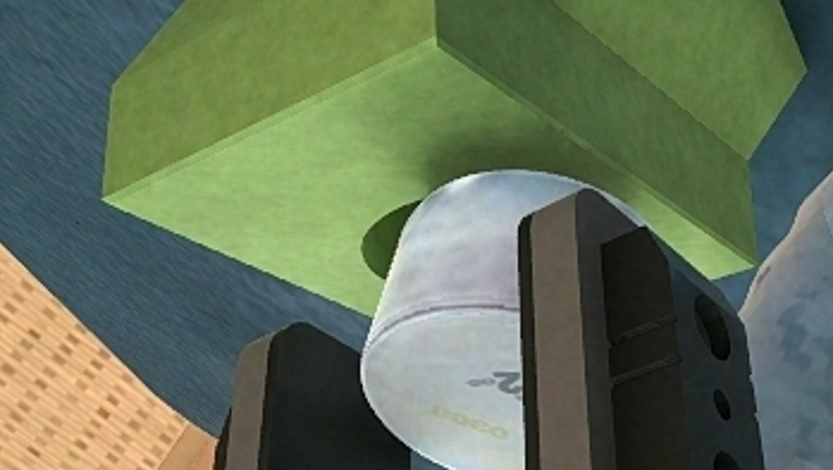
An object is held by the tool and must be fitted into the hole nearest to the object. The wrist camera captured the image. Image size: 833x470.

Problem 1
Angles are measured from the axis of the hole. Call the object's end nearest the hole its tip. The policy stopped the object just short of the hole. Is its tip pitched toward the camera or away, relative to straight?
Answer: Its tip is pitched away from the camera.

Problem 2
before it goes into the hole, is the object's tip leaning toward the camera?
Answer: no

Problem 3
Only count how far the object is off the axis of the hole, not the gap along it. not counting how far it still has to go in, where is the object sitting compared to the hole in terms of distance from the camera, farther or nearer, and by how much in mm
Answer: nearer, 14 mm

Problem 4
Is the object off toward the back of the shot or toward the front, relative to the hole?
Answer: Toward the front

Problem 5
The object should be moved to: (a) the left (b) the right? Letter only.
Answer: a

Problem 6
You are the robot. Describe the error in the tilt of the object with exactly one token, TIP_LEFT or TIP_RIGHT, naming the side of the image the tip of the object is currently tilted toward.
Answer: TIP_RIGHT
